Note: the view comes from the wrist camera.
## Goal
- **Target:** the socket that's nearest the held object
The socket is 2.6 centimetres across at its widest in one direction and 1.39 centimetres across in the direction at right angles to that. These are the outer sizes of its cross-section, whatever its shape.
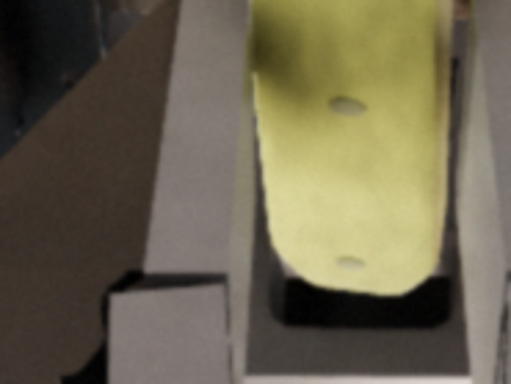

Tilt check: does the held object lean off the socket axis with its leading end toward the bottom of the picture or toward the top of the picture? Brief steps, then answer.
Leading end at (360, 264)
50 mm back along its center line: (358, 103)
If it were straight, that would be at (350, 160)
The difference has a component of 57.7 px toward the top of the picture
At about 9.12 px/mm, that's 57.7 / 9.12 = 6.3 mm
Its back end leans asin(6.3 / 50) = 7° that way, so its leading end points toward the bottom of the picture
So: down
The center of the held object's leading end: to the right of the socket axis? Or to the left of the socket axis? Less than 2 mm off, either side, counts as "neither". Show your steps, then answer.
Leading end at (360, 264), socket at (363, 279)
Gap along the axis ≈ 10.7 mm
Pushed straight in, it lands at (361, 280)
Its miss has a component of 1.6 px left
Scale that way ≈ 7.17 px/mm
Offset = 1.6 / 7.17 = 0.2 mm
So: neither
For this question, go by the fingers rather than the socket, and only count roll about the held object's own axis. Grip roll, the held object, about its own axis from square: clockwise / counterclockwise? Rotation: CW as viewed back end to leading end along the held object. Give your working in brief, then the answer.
Across its leading end, its midline runs from (309, 257) to (410, 270)
Square in the fingers, that would run from (308, 265) to (411, 263)
So it's rolled about 9° clockwise
So: clockwise
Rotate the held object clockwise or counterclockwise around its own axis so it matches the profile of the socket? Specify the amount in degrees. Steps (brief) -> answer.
Across its leading end, its midline runs from (309, 257) to (410, 270)
Matched to the socket, that would run from (308, 263) to (411, 264)
So it's rolled about 7° clockwise
So: 7° counterclockwise
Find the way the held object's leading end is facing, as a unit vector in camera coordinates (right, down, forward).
[-0.08, 0.50, 0.86]
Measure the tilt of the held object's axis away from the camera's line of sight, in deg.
20
